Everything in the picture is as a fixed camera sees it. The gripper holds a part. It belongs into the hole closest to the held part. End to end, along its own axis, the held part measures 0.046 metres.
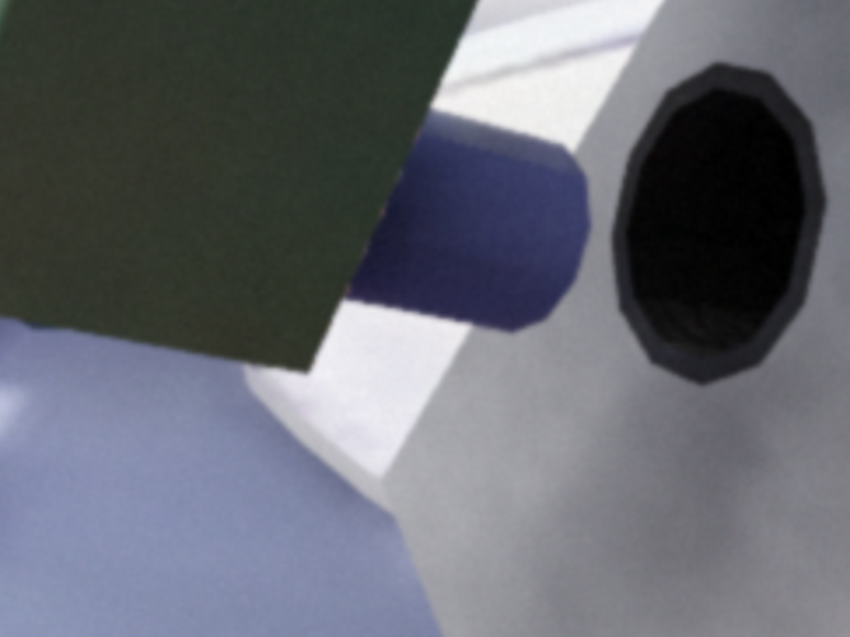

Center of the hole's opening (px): [708, 222]
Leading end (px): [538, 237]
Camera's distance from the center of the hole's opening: 13.4 cm
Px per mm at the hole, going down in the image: 15.0
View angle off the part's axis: 55°
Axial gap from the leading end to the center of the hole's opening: 14.3 mm
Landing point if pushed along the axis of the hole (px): [745, 265]

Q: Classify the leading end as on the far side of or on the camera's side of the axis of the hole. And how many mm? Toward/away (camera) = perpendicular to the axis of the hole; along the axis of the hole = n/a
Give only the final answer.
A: Camera's side, 3.9 mm

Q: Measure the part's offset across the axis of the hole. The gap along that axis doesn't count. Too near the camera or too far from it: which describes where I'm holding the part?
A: Too near the camera.

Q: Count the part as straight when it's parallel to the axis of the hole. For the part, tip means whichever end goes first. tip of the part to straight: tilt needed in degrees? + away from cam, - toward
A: -3°

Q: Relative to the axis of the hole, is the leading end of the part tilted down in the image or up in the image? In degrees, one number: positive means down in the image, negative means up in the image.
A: 4

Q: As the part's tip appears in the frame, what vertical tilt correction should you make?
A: Tip tilted up
